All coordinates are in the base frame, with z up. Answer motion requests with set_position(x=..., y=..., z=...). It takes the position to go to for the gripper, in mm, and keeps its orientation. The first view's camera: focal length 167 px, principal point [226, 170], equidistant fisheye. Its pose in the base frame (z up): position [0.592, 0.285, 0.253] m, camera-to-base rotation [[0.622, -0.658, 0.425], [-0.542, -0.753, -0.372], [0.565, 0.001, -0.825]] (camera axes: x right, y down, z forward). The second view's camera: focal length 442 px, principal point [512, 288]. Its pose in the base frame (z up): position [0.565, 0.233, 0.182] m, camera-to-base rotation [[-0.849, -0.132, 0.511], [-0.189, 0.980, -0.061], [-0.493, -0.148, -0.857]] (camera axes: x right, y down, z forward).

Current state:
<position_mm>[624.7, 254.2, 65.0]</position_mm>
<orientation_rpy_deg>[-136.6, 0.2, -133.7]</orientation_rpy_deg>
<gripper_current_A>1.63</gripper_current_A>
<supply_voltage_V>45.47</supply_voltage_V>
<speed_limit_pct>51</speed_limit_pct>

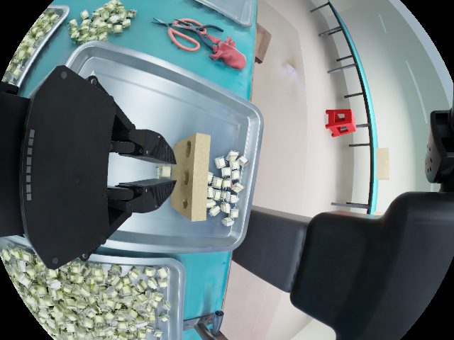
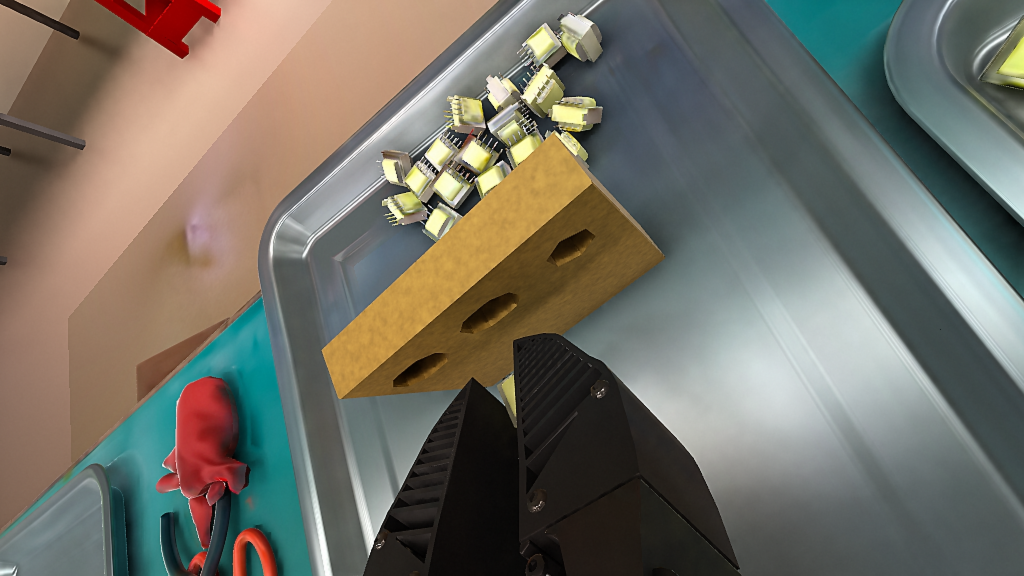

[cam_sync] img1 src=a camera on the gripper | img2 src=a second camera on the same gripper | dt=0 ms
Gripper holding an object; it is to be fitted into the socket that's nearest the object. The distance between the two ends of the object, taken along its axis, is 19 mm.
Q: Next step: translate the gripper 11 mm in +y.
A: set_position(x=624.7, y=265.2, z=65.0)
